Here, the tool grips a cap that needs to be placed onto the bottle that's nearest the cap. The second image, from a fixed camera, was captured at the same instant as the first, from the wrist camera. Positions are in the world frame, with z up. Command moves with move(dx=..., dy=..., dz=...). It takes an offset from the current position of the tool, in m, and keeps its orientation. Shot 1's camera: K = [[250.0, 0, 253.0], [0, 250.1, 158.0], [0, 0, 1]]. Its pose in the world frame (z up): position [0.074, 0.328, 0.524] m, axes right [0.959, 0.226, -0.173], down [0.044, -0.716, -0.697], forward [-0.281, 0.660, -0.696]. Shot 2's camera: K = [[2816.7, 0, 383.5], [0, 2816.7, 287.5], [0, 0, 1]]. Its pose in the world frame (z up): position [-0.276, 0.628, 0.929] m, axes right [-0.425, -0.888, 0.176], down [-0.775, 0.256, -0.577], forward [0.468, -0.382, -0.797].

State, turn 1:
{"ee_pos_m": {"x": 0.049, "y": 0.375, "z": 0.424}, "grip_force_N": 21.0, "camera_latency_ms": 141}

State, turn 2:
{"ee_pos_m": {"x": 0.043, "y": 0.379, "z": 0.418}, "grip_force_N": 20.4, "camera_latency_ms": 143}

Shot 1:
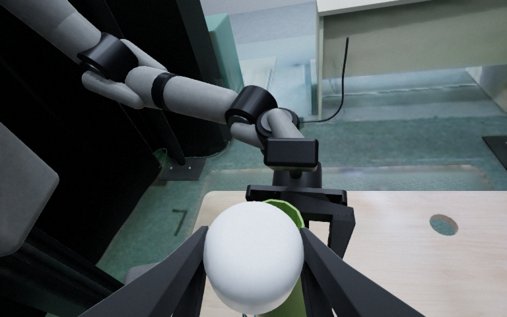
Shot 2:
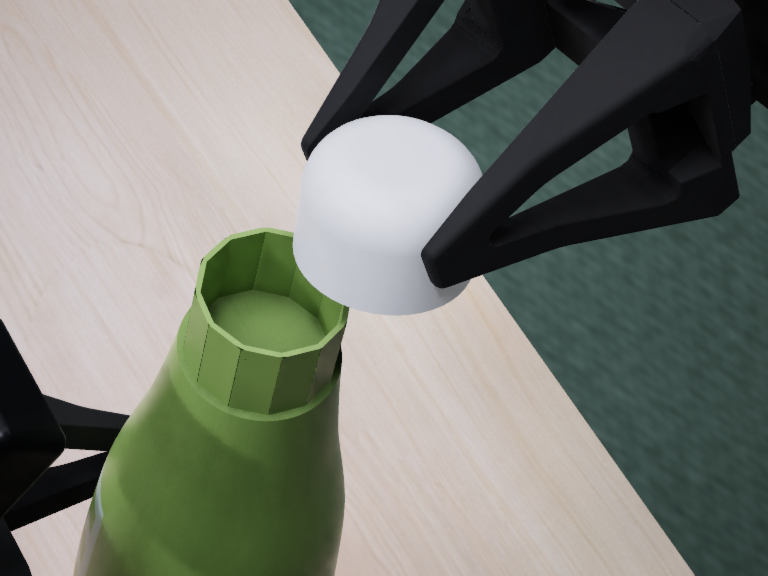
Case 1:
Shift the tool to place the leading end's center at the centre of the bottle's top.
move(dx=0.003, dy=0.026, dz=-0.009)
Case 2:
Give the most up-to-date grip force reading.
20.4 N
